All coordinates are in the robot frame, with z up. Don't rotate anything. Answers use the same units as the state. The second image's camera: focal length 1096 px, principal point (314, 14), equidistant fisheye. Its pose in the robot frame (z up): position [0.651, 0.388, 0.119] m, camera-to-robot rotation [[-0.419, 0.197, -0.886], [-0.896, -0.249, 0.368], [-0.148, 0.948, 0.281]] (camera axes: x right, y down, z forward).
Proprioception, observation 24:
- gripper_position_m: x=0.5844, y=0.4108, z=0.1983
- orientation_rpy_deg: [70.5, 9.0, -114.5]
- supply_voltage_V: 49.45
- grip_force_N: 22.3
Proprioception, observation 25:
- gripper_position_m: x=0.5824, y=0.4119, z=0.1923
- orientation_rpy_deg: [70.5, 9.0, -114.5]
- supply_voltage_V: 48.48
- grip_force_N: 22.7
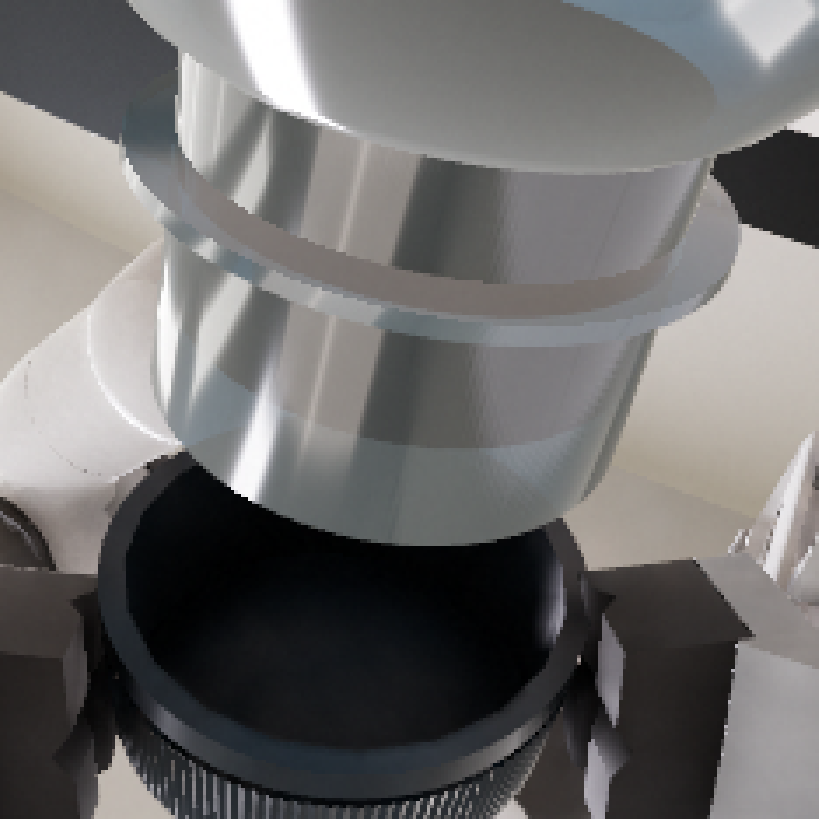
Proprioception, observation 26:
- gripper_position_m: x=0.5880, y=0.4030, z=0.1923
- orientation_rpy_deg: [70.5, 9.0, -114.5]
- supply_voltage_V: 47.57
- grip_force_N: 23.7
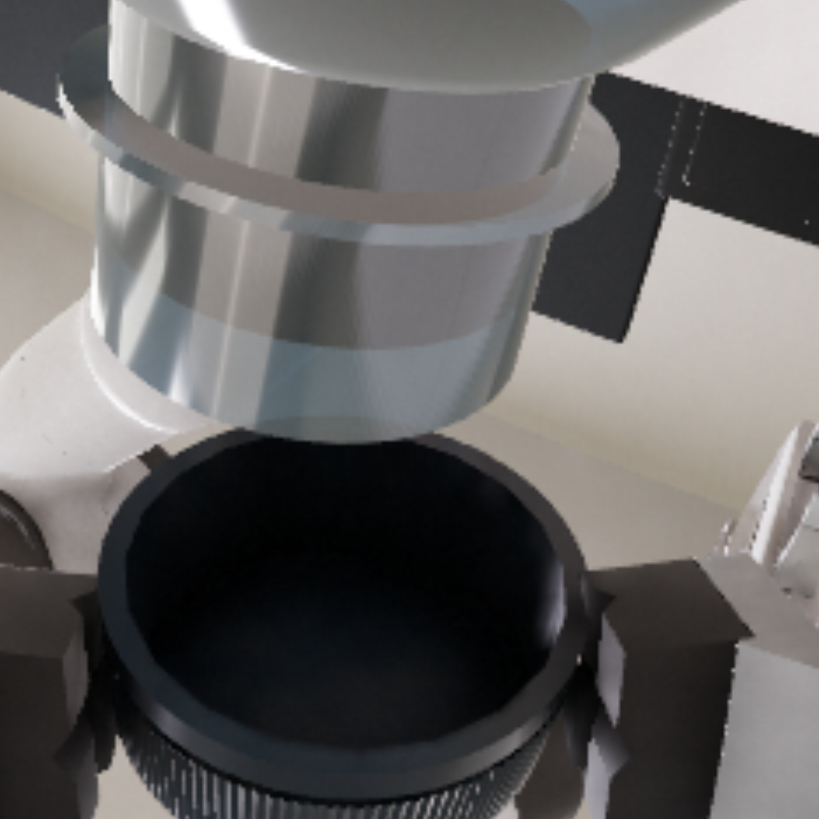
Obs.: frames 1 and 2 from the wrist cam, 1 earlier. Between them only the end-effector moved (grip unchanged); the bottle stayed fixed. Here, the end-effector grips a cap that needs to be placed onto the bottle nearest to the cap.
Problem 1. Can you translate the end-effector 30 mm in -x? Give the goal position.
x=0.5580, y=0.4030, z=0.1923
